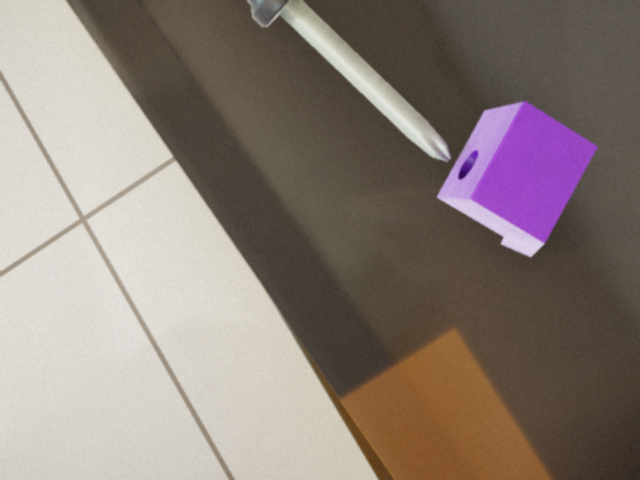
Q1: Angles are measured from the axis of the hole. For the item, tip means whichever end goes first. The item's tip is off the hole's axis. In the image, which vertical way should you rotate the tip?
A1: Up

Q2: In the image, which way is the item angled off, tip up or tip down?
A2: Tip down

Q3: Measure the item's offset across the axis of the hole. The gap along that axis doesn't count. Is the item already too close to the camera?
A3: No

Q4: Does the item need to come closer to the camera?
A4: Yes.
